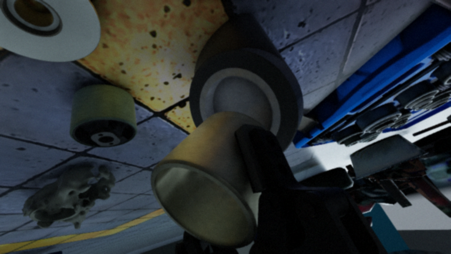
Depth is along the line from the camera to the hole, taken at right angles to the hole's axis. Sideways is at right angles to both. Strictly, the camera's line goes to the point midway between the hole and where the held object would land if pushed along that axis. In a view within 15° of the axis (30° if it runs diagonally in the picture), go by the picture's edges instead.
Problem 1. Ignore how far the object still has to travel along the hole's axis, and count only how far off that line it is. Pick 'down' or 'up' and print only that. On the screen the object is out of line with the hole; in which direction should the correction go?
up
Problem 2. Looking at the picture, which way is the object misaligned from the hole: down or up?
Down
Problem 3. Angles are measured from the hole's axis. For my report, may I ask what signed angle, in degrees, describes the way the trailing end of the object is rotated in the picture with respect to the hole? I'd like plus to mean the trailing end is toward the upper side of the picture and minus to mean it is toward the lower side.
-7°
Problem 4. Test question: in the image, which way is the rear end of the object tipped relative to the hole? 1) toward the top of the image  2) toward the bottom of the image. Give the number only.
2
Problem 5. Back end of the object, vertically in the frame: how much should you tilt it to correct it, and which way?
7°, up
